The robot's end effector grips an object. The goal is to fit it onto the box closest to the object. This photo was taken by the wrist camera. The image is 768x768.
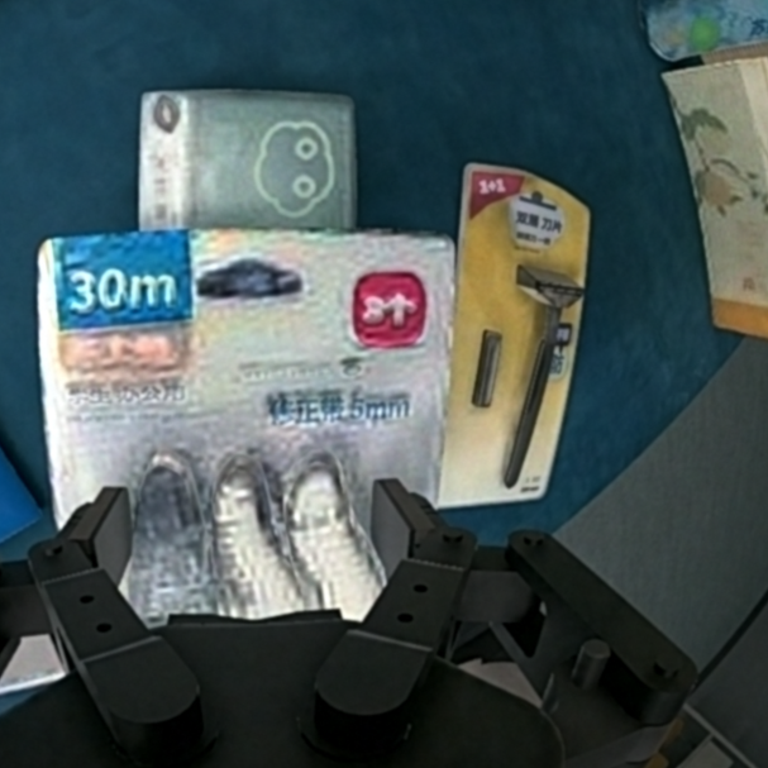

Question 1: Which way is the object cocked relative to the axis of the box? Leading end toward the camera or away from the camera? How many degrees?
10.7° away
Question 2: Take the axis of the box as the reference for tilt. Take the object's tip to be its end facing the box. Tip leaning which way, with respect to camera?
Away from the camera.
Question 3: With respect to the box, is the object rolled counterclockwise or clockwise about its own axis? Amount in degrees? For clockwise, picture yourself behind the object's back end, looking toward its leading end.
0.3° clockwise
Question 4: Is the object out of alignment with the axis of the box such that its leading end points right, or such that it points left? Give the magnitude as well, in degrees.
6.1° right
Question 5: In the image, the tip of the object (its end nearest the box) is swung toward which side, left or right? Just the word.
right
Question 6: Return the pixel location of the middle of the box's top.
[252, 474]
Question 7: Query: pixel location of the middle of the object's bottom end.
[252, 513]
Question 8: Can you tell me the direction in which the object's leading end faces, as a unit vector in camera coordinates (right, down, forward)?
[-0.06, -0.11, 0.99]
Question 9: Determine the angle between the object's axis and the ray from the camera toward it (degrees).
20.9
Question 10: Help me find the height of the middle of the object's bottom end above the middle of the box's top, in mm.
28
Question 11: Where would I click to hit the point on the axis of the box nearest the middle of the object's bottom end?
[269, 510]
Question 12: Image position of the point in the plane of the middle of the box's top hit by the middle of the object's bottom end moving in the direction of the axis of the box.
[238, 476]
